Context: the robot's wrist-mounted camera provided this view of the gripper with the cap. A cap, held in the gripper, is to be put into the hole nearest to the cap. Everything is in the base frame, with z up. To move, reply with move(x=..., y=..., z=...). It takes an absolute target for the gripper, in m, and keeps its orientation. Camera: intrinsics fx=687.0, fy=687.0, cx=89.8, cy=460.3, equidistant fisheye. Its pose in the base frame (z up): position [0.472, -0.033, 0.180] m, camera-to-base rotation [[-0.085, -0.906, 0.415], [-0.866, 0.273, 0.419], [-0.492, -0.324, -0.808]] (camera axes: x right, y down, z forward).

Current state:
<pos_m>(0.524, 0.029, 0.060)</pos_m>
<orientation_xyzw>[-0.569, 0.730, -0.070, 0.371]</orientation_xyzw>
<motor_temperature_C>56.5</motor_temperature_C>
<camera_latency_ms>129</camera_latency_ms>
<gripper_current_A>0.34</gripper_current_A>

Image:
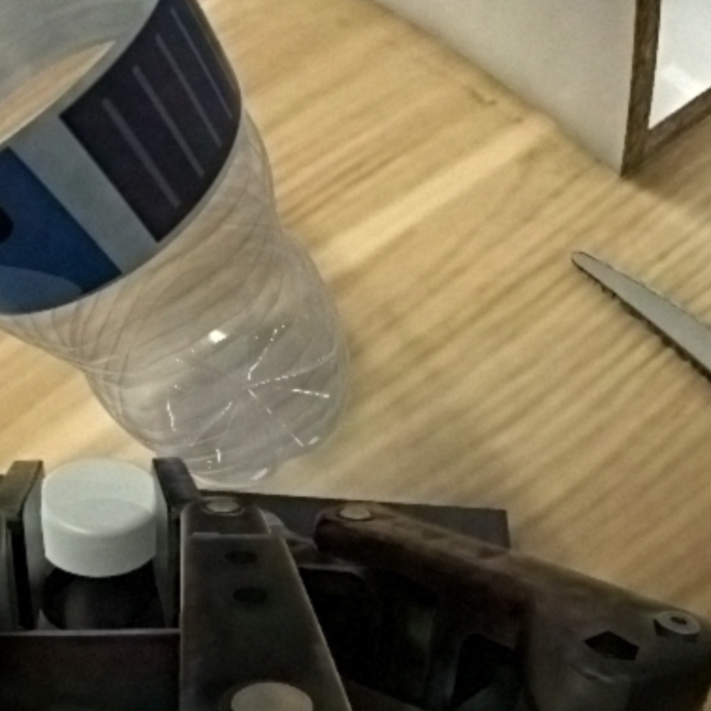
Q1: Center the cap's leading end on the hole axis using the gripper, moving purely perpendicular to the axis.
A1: move(x=0.523, y=0.032, z=0.061)

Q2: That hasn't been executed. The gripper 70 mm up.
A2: move(x=0.524, y=0.029, z=0.130)

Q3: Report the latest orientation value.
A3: [-0.569, 0.730, -0.070, 0.371]
